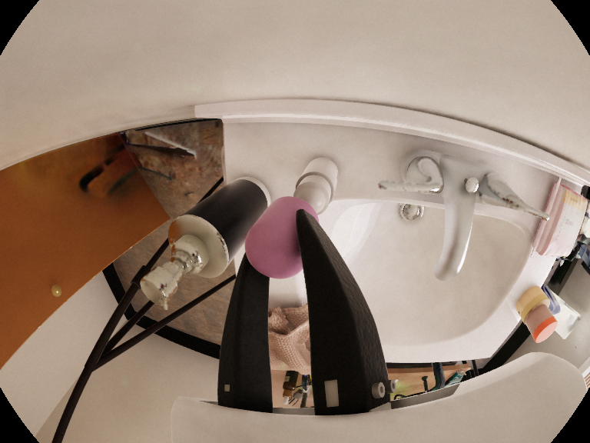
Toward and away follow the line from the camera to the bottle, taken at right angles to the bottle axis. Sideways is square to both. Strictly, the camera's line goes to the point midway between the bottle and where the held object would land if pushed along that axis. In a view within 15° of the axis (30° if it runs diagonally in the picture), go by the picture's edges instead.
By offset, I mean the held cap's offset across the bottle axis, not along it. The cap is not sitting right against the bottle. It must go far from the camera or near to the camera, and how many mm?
Near to the camera, by 2 mm.
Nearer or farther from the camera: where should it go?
nearer
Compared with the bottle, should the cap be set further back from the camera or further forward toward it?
Further forward
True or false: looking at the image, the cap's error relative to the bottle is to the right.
False
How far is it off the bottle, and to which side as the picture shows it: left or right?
6 mm to the left
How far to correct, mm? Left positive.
-6 mm
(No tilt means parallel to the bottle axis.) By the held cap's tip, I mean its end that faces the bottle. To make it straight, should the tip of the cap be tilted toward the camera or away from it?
The tip should be tilted 5° away from the camera.
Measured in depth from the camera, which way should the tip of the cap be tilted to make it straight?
Away from the camera
